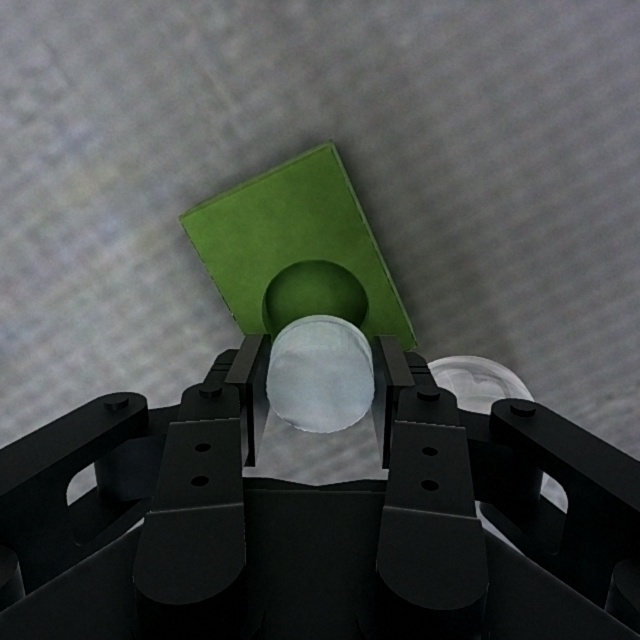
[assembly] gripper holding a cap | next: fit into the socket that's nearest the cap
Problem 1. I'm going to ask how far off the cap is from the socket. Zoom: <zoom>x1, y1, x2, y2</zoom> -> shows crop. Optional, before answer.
<zoom>180, 200, 420, 440</zoom>
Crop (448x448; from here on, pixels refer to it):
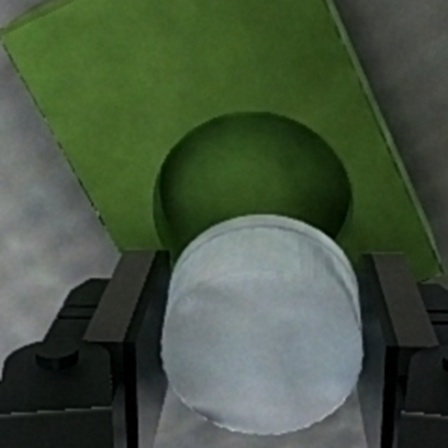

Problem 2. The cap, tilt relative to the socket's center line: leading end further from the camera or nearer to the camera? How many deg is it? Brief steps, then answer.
If it were straight, the cap would be seen about 27° from end-on
It's seen about 33° from end-on
Its back end leans 33 - 27 = 6° further from the camera, so its leading end points nearer to the camera
=> 6° nearer

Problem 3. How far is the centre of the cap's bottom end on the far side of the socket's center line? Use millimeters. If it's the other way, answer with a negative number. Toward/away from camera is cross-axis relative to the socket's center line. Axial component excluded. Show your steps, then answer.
Leading end at (263, 299), socket at (252, 210)
Gap along the axis ≈ 21.0 mm
Pushed straight in, it lands at (267, 246)
Its miss has a component of 34.8 px further from the camera
Scale that way ≈ 5.17 px/mm
Offset = 34.8 / 5.17 = 6.7 mm
=> 6.7
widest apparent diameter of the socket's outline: 201 px
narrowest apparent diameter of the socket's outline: 189 px
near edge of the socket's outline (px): (261, 111)
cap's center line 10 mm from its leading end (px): (261, 334)
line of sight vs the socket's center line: 22°
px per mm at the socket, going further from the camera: 5.2
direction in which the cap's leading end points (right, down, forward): [0.03, -0.48, 0.88]
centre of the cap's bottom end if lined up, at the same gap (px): (246, 259)
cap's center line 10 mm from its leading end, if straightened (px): (261, 328)
